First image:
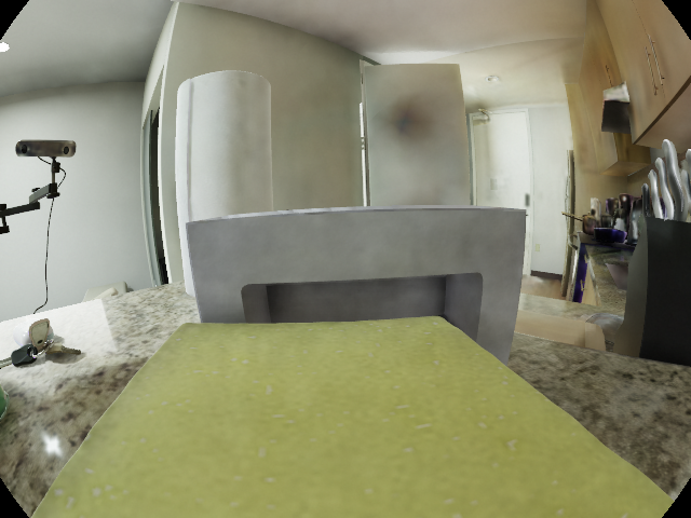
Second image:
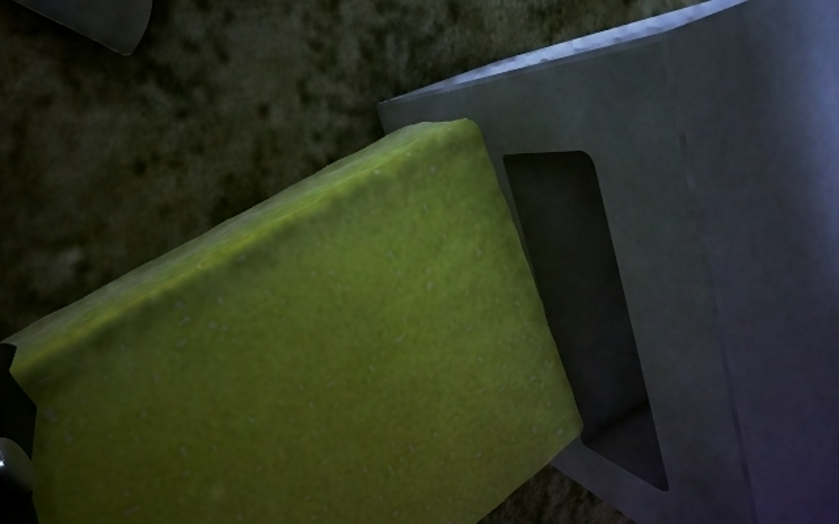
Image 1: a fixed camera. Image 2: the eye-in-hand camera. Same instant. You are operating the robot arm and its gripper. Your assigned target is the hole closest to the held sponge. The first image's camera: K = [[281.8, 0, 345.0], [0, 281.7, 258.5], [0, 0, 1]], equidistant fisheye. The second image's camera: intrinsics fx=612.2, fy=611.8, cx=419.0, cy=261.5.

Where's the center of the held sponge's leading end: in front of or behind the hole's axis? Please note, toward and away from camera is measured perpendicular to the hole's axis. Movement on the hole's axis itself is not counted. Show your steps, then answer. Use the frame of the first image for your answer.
The first image: leading end at [313, 358], hole at [368, 322]
The second image: leading end at [506, 277], hole at [586, 324]
Let g be the gap along the axis, d the offset away from the first image's camera, and s the offset to the right in the first image
s ≈ -16.1 mm
In the first image it looks 4.8 mm out along the axis: 0.43 g + 0.88 d + 0.2 s = 4.8
In the second image it looks 8.1 mm out along the axis: 0.85 g + 0.46 d + 0.26 s = 8.1
Solving: g = 12.9 mm, d = 2.8 mm
Answer: behind
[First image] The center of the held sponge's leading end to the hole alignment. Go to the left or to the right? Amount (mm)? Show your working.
Leading end at [313, 358], hole at [368, 322]
Gap along the axis ≈ 12.9 mm
Pushed straight in, it lands at [315, 335]
Its miss has a component of 54.2 px to the left
Scale that way ≈ 3.36 px/mm
Offset = 54.2 / 3.36 = 16.1 mm
Answer: 16.1 mm right
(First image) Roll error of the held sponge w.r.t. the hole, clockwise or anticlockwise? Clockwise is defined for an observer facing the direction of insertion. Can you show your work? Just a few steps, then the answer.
Across its leading end, its midline runs from [188, 357] to [434, 346]
Matched to the hole, that would run from [190, 363] to [434, 340]
So it's rolled about 3° clockwise
Answer: clockwise
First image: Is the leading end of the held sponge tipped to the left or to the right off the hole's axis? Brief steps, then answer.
Leading end at [313, 358]
30 mm back along its center line: [326, 441]
If it were straight, that would be at [306, 446]
The difference has a component of 20.7 px to the right
At about 5.89 px/mm, that's 20.7 / 5.89 = 3.5 mm
Its tail end leans asin(3.5 / 30) = 7° that way, so its leading end points to the left
Answer: left
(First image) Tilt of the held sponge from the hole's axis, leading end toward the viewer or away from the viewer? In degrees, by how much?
1° away
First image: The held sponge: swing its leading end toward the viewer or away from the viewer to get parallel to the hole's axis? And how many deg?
1° toward
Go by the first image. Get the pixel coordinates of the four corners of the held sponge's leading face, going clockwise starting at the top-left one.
[181, 320], [438, 310], [429, 377], [196, 390]
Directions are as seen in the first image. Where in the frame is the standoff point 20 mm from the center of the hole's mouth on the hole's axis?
[379, 357]
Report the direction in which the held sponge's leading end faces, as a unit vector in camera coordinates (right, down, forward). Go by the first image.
[-0.17, -0.17, 0.97]
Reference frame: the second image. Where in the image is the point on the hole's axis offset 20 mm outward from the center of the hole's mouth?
[509, 368]
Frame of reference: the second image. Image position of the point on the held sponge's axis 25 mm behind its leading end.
[405, 348]
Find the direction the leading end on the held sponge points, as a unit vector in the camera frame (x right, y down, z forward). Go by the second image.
[0.79, -0.51, 0.34]
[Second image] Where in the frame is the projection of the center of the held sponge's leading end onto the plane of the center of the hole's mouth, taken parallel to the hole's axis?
[557, 251]
